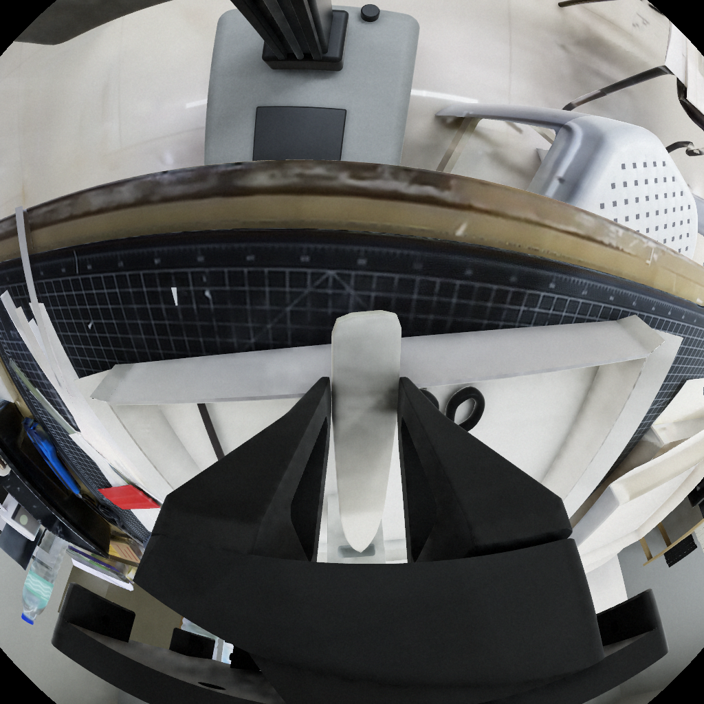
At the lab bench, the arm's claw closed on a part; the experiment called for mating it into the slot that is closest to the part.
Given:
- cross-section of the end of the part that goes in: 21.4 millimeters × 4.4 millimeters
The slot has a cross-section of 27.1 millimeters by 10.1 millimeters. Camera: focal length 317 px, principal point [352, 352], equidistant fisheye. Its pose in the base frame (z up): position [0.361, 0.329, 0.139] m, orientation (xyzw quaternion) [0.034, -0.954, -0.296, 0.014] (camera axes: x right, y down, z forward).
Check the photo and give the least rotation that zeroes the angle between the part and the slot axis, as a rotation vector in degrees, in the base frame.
[-1, 0, 6]
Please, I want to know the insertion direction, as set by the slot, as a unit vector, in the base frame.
[-0.17, 0.99, 0.00]
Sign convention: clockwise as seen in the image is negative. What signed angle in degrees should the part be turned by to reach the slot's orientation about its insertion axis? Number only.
-9
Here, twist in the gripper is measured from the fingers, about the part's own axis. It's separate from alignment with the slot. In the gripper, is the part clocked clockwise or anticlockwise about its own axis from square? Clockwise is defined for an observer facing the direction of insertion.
anticlockwise
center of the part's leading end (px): [360, 550]
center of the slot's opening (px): [356, 550]
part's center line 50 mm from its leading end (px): [361, 521]
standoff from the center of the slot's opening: 0.2 mm
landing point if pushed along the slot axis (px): [360, 550]
